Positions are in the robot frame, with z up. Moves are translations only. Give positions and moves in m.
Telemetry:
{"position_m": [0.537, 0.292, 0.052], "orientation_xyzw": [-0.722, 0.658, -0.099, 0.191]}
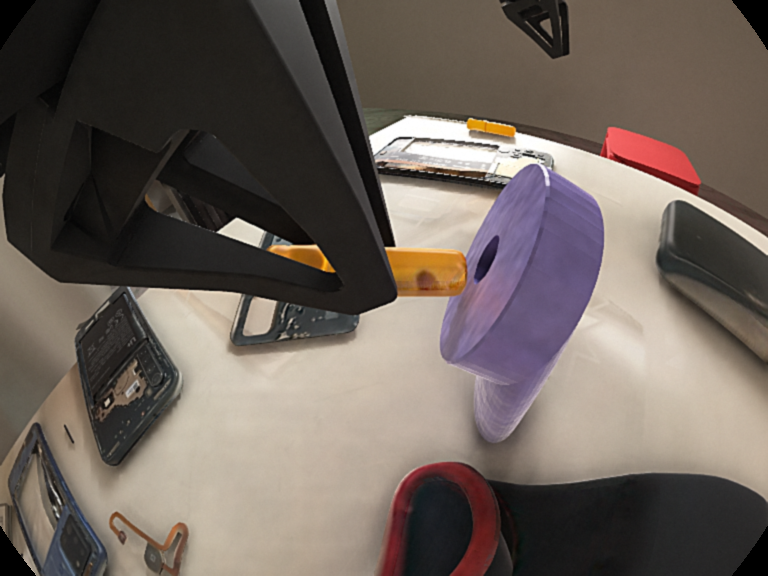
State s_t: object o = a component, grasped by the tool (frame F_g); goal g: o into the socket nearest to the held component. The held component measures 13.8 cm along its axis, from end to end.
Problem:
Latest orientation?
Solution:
[-0.722, 0.658, -0.099, 0.191]
